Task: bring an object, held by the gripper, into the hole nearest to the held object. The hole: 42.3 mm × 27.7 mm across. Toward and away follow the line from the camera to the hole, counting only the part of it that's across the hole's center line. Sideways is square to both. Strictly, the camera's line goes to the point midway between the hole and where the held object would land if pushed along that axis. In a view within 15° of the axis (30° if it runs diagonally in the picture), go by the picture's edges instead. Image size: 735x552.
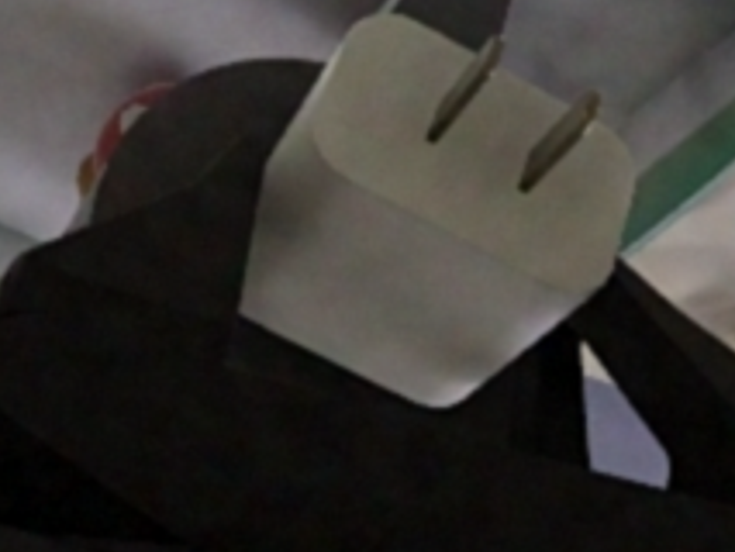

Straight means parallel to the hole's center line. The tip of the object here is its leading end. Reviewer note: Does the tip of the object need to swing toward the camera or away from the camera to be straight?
The tip needs to swing 2.7° toward the camera.

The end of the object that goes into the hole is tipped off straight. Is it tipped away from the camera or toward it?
away

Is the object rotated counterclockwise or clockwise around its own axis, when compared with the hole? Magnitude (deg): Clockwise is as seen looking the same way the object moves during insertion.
1.7° counterclockwise

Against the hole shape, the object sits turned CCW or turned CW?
CCW

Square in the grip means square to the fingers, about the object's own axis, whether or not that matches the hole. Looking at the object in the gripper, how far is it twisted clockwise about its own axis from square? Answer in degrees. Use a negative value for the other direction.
9.5

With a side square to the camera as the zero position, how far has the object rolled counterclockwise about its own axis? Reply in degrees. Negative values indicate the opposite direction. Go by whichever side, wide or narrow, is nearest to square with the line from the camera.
16.7

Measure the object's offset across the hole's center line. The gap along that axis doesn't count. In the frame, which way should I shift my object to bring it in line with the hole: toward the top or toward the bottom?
top

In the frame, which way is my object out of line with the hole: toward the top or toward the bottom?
bottom

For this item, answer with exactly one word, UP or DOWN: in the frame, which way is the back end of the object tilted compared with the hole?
UP

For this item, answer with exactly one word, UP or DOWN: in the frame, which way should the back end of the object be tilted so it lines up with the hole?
DOWN

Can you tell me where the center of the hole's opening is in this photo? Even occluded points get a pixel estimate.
(335, 275)

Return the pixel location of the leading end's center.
(360, 287)

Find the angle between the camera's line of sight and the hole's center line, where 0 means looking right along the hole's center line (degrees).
33.9

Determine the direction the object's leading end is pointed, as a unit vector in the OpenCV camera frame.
[-0.41, 0.47, 0.78]

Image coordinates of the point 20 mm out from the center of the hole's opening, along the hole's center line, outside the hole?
(395, 221)

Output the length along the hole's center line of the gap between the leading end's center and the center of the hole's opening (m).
0.0059

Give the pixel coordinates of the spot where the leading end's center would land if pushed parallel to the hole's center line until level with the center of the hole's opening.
(343, 302)

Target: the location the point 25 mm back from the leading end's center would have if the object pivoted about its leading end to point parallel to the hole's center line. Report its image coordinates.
(442, 217)
